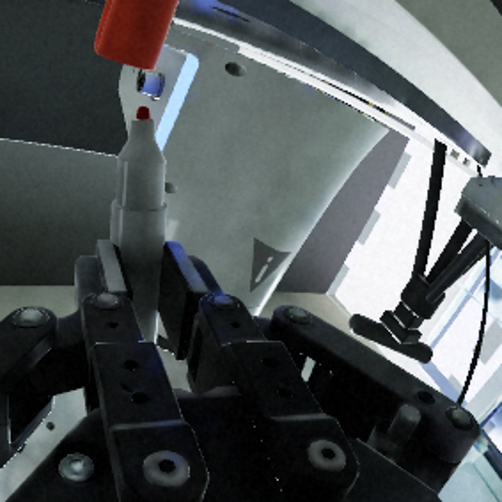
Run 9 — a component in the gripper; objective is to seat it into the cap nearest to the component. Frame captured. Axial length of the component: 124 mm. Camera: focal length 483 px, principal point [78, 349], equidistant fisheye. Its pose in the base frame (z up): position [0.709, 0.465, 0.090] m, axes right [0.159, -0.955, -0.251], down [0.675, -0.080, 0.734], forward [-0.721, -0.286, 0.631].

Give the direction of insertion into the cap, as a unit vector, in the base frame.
[0.00, 0.00, -1.00]

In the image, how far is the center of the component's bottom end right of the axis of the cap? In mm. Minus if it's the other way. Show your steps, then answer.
Leading end at [143, 106], cap at [125, 61]
Gap along the axis ≈ 11.7 mm
Pushed straight in, it lands at [155, 69]
Its miss has a component of 31.8 px right
Scale that way ≈ 3.63 px/mm
Offset = 31.8 / 3.63 = 8.8 mm
Answer: 8.8

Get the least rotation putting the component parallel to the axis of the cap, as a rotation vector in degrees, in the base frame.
[-13, -10, 0]

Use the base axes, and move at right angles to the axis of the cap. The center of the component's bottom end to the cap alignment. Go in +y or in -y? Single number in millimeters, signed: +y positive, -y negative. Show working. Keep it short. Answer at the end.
Move right ≈ -8.8 mm, along [0.31, -0.95, 0.00]
Move away from the camera ≈ -4.1 mm, along [-0.95, -0.31, 0.00]
y: -8.8 × -0.95 + -4.1 × -0.31 = 9.6 mm
Answer: 9.6

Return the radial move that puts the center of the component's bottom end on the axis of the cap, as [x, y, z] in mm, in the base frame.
[1.2, 9.6, 0.0]

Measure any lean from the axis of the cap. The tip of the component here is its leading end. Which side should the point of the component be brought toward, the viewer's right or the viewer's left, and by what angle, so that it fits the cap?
The viewer's right, 15°

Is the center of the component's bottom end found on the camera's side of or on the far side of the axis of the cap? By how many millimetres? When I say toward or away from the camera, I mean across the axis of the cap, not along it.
Can't tell exactly from this view: probably between 6.0 mm to the camera's side and 17.0 mm to the far side. A closer look or another angle would help.

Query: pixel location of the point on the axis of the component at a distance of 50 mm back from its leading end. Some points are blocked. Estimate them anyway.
[136, 262]

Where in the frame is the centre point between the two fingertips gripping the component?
[134, 267]

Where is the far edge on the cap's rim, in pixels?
[126, 59]

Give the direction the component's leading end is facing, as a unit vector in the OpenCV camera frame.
[0.00, -0.84, -0.55]
